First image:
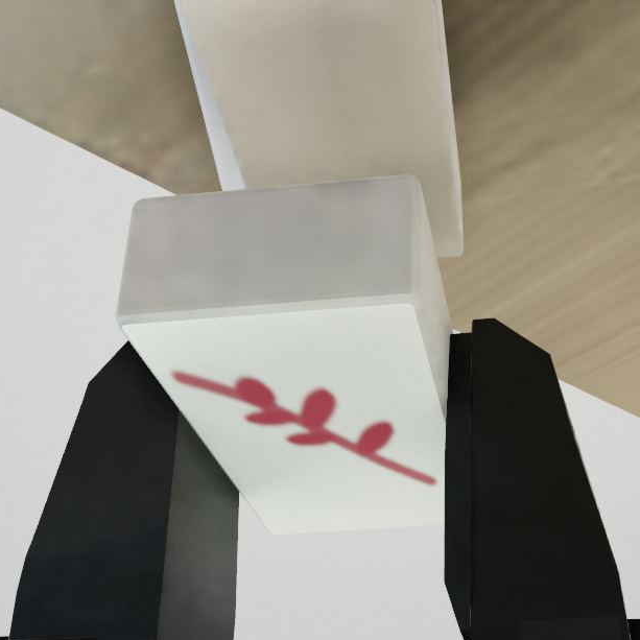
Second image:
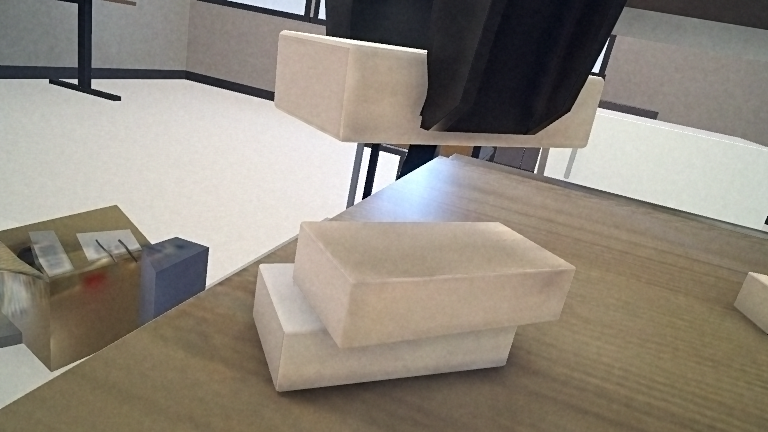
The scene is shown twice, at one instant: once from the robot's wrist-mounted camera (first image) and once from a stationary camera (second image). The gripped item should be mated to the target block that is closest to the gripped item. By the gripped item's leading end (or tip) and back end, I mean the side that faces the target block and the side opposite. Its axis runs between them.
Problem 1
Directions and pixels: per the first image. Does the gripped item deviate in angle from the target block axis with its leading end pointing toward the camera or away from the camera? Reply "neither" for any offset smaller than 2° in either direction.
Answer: Toward
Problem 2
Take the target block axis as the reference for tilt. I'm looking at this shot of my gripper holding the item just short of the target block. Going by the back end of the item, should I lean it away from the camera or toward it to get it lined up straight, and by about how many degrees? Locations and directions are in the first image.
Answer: Toward the camera, 3°
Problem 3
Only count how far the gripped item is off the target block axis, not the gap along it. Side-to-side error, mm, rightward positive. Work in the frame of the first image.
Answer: 0.6 mm
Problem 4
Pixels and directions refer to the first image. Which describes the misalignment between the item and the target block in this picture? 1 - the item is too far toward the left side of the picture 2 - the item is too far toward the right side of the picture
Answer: 2
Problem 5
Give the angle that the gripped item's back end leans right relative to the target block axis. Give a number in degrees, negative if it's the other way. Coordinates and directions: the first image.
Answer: 0
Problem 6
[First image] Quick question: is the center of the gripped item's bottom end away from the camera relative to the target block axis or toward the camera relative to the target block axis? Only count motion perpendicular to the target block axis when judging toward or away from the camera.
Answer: Away
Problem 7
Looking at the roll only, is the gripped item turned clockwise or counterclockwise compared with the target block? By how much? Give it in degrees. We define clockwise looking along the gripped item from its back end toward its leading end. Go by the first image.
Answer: 2° counterclockwise
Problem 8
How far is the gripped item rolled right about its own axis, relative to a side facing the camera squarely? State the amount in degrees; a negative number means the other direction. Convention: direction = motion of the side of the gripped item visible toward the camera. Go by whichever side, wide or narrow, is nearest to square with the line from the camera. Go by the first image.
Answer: -13
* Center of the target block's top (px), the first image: (335,128)
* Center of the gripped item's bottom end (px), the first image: (332,331)
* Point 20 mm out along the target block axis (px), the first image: (330,251)
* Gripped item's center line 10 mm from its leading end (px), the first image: (329,404)
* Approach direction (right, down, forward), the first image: [-0.01, -0.84, 0.54]
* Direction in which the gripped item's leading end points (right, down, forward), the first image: [0.00, -0.87, 0.50]
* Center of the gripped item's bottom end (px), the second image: (435,129)
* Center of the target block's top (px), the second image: (442,244)
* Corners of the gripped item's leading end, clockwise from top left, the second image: (272,108), (496,121), (588,150), (334,143)
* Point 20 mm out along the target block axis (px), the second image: (462,161)
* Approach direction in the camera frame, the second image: [-0.19, 0.93, 0.31]
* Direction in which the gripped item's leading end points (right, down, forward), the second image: [-0.14, 0.93, 0.33]
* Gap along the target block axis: 26.1 mm
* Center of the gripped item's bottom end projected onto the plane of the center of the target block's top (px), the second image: (410,243)
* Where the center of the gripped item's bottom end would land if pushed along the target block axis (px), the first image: (338,171)
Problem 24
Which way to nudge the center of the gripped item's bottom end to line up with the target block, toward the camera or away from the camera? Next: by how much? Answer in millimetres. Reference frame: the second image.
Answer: 4.3 mm away
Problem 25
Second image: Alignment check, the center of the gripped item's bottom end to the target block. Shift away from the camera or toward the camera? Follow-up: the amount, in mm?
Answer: 4.3 mm away
